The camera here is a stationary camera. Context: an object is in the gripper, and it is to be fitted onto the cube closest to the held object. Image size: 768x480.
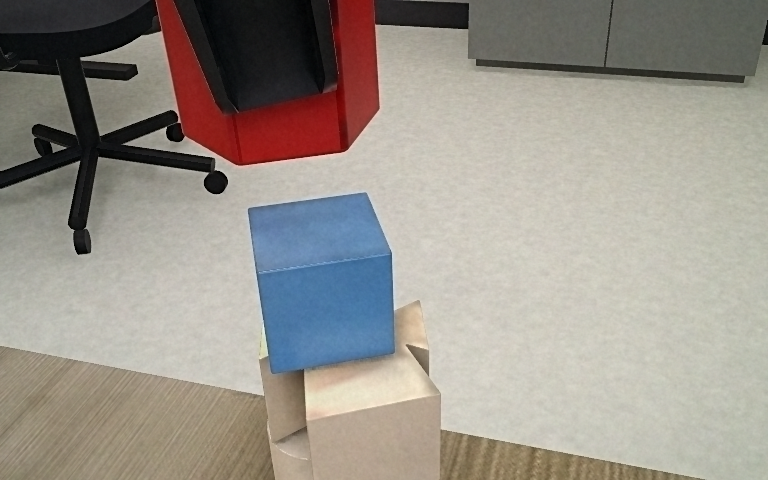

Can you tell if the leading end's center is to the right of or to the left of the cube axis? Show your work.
Leading end at [283, 123], cube at [315, 228]
Gap along the axis ≈ 24.5 mm
Pushed straight on, it lands at [294, 216]
Its miss has a component of 20.1 px left
Scale that way ≈ 4.19 px/mm
Offset = 20.1 / 4.19 = 4.8 mm
So: Left
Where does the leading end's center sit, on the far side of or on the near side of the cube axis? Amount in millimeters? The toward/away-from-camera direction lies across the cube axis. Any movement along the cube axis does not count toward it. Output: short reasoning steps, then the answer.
Leading end at [283, 123], cube at [315, 228]
Gap along the axis ≈ 24.5 mm
Pushed straight on, it lands at [294, 216]
Its miss has a component of 14.2 px to the far side
Scale that way ≈ 2.11 px/mm
Offset = 14.2 / 2.11 = 6.7 mm
So: 6.7 mm to the far side
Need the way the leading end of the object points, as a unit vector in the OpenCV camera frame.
[0.05, 0.85, 0.53]
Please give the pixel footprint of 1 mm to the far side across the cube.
2.2
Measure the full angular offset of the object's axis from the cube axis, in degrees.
1
